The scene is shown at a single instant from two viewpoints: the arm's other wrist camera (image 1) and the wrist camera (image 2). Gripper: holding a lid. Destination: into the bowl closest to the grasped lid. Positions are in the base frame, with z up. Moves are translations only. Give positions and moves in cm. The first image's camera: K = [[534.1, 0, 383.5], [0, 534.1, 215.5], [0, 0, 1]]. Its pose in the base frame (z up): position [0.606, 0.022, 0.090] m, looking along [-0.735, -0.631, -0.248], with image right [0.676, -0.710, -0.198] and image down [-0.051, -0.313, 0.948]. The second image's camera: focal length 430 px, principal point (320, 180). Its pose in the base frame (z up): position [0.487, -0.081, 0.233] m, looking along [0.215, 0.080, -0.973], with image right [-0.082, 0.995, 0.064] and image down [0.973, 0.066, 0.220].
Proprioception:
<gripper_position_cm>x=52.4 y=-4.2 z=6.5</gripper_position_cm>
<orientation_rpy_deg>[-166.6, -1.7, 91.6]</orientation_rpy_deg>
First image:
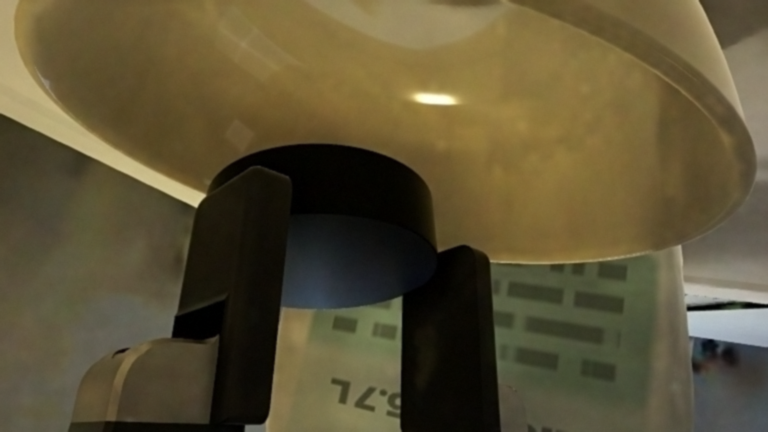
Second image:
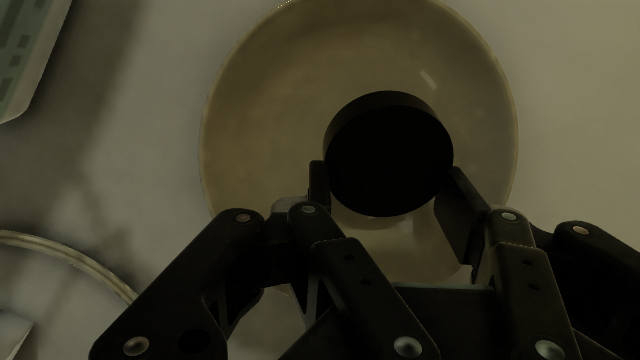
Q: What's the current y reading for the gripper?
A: -4.2 cm

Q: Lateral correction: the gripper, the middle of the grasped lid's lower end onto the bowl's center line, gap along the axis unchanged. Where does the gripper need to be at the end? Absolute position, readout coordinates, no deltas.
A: x=53.1 y=-4.8 z=6.5
